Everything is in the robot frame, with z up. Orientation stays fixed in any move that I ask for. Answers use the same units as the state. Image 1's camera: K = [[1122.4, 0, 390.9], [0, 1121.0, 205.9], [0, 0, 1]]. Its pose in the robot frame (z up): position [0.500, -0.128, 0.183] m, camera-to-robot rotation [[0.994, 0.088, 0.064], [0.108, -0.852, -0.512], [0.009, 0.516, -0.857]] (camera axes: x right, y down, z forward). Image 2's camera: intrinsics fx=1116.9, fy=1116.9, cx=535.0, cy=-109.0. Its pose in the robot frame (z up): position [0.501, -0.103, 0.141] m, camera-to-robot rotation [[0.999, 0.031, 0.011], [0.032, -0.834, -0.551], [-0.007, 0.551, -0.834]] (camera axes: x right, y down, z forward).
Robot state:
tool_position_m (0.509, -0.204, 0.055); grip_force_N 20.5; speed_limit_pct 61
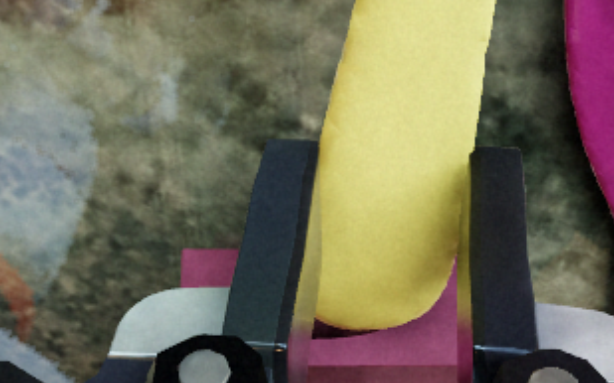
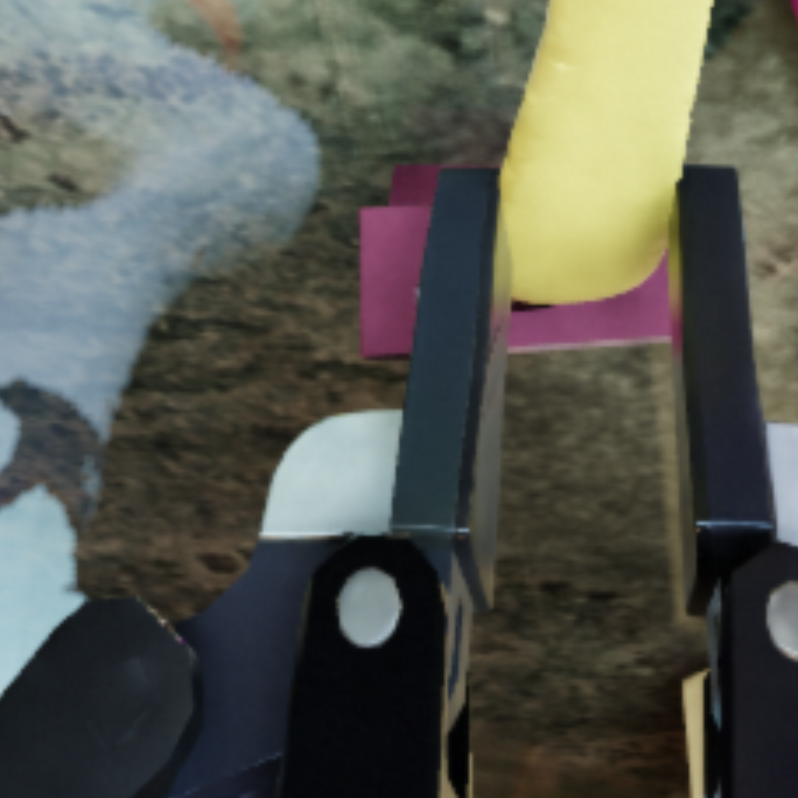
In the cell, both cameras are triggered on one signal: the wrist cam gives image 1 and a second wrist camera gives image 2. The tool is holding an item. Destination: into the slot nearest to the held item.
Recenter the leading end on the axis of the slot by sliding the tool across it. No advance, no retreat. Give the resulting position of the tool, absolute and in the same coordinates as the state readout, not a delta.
(0.500, -0.204, 0.054)
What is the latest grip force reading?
20.5 N
